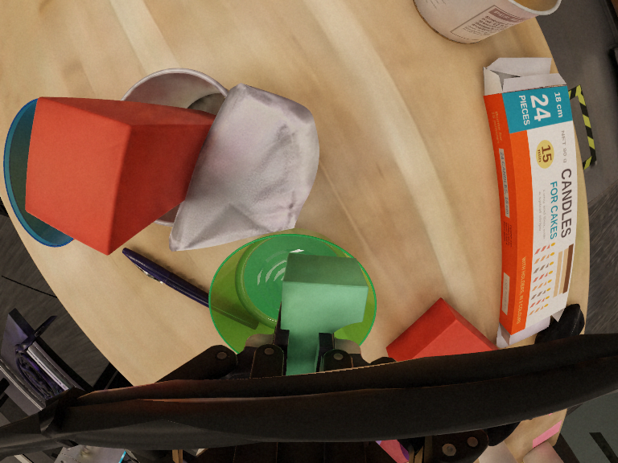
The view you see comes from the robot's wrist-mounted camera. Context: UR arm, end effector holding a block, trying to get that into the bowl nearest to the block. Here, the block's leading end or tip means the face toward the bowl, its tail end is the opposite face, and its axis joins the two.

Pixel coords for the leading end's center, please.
[316, 313]
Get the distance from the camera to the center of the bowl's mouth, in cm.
20.6 cm
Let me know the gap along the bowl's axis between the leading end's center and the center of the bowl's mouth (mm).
25 mm
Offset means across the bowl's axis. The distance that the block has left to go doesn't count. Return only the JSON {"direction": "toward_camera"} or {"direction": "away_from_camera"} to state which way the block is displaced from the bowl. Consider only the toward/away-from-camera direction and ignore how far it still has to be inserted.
{"direction": "toward_camera"}
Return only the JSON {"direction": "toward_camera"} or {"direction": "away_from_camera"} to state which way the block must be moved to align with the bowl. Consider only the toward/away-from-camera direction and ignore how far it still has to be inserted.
{"direction": "away_from_camera"}
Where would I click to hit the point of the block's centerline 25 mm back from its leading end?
[317, 338]
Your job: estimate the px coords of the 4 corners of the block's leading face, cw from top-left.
[288, 252], [356, 257], [340, 362], [282, 358]
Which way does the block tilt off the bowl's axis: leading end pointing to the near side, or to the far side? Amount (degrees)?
far side, 4°
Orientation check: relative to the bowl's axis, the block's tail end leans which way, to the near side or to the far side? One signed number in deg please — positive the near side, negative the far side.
+4
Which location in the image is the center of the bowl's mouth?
[291, 314]
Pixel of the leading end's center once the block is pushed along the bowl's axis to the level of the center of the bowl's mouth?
[315, 292]
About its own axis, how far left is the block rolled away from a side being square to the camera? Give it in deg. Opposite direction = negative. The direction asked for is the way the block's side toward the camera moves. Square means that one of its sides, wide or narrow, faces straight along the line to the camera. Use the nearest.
-7
